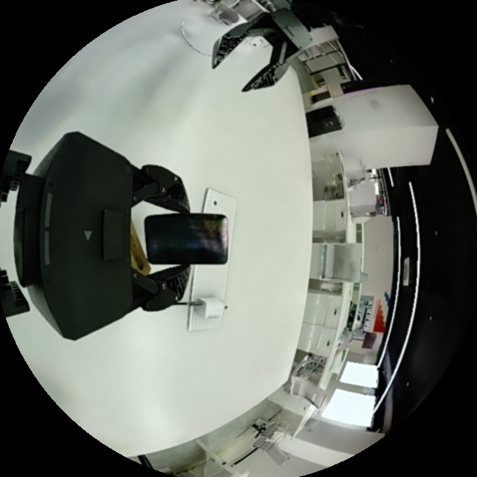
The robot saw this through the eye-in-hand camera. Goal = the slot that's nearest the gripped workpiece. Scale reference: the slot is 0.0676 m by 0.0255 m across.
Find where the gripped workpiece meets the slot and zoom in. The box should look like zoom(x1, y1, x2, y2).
zoom(120, 140, 300, 320)
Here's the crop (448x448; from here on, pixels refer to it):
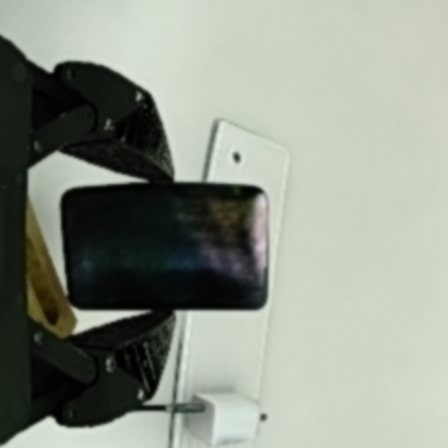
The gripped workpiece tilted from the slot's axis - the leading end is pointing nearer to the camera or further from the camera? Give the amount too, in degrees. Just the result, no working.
further, 12 deg
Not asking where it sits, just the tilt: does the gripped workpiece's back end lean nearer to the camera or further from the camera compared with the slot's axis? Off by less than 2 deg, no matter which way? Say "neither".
nearer
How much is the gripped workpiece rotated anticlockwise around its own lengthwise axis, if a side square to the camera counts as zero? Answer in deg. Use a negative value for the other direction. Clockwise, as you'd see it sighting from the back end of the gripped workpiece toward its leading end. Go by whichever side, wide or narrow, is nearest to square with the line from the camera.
10
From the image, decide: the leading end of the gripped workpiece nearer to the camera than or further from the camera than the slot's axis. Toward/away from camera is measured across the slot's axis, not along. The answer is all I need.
further
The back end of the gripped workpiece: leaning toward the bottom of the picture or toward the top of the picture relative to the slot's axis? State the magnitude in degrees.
down, 19 deg
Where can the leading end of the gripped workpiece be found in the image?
[64, 247]
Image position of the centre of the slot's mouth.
[29, 258]
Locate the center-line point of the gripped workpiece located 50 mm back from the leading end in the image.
[157, 247]
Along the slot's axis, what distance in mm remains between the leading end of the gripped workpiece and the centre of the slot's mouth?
15.3 mm
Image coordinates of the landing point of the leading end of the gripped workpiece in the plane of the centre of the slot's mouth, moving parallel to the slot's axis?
[39, 257]
